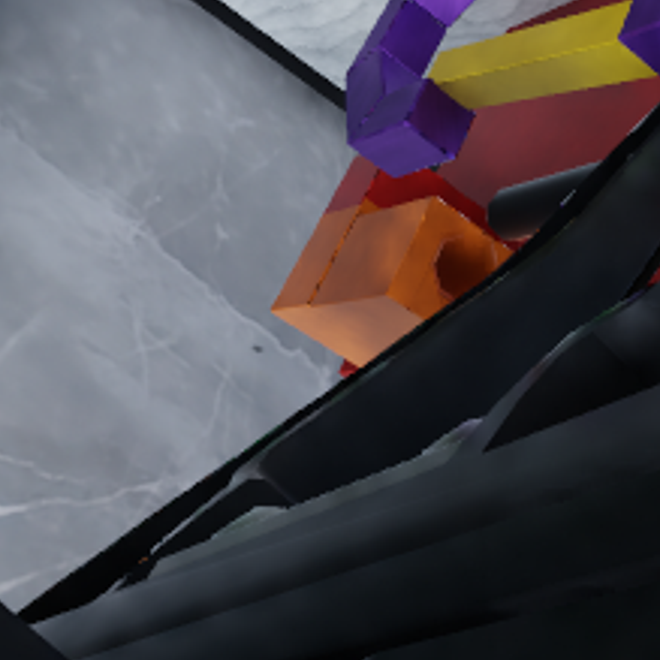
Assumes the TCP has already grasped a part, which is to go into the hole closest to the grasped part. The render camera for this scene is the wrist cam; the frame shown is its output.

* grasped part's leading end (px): (496, 218)
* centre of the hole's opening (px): (465, 267)
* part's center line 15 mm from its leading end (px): (551, 204)
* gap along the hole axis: 10.1 mm
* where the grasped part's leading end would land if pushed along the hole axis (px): (457, 227)
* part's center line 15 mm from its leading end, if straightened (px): (560, 202)
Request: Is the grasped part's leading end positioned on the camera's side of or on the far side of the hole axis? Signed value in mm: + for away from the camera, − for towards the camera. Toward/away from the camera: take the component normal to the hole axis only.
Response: -0.2
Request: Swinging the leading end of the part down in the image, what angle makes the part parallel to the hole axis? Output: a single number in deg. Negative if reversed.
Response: 0
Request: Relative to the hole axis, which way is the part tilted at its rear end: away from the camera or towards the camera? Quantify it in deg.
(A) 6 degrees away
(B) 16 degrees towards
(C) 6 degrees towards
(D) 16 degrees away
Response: C
